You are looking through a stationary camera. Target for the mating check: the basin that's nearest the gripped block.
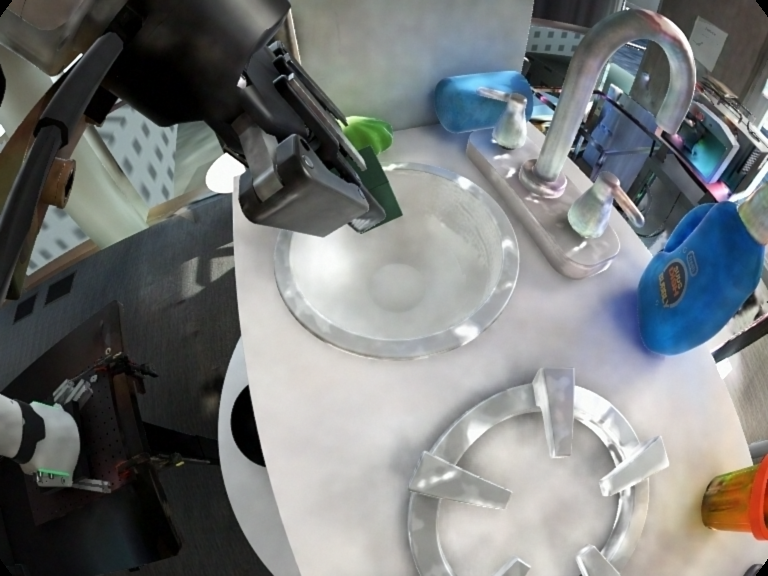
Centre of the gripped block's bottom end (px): (373, 205)
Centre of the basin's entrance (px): (396, 236)
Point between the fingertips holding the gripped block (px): (364, 200)
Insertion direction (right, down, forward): [0.04, 0.51, 0.86]
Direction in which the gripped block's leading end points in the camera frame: [0.28, 0.35, 0.89]
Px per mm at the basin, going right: 1.5
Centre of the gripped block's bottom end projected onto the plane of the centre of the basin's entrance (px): (374, 212)
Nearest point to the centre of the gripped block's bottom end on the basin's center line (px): (396, 229)
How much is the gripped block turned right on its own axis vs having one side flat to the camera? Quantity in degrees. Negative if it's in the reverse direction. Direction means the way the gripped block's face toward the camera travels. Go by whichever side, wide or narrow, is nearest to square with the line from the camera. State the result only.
-5
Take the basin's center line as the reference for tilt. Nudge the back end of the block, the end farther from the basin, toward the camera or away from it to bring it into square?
Away from it
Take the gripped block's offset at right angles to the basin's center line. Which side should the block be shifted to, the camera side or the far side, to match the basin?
The camera side, 23 mm.
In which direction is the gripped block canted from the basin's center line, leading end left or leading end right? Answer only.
Right
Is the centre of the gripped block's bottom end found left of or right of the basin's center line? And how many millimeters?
Left, 14 mm
